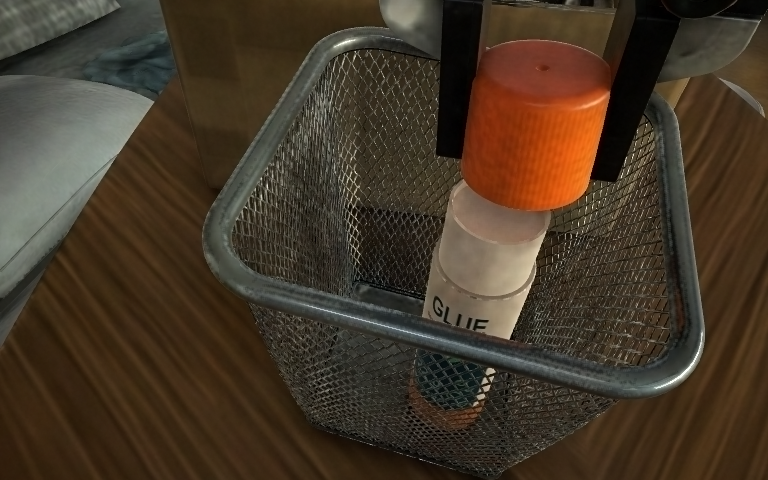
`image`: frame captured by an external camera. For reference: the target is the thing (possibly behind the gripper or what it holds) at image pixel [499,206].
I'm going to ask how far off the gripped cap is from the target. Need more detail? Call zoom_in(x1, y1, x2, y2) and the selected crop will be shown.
zoom_in(420, 0, 690, 270)
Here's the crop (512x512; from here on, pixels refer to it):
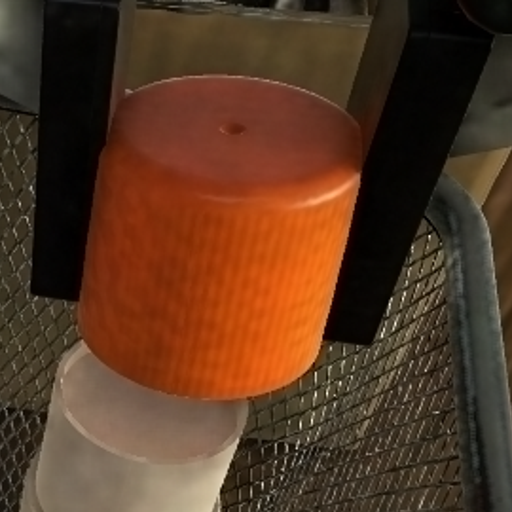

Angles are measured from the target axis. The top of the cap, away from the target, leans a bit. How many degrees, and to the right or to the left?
5° to the left

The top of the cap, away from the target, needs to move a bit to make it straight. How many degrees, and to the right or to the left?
5° to the right
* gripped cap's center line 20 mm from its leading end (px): [225, 167]

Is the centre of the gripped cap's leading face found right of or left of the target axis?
right

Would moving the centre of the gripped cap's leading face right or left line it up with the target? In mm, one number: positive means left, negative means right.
+2.9
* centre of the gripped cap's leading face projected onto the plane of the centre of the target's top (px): [176, 388]
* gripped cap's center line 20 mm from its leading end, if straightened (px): [241, 178]
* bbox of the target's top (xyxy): [54, 326, 247, 464]

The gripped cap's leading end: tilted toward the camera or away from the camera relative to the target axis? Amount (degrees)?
toward, 4°

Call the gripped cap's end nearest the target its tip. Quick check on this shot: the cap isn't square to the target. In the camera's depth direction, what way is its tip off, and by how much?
Toward the camera, 4°
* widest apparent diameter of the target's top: 195 px
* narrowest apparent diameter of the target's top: 133 px
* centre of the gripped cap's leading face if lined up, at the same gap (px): [169, 327]
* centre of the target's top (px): [151, 391]
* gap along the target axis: 10.6 mm
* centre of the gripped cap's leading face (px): [196, 324]
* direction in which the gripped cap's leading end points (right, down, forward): [0.02, 0.73, 0.69]

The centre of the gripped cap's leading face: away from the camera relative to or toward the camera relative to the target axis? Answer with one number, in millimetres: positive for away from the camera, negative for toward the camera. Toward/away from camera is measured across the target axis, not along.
+1.7

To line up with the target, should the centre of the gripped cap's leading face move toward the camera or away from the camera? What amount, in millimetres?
toward, 1.7 mm
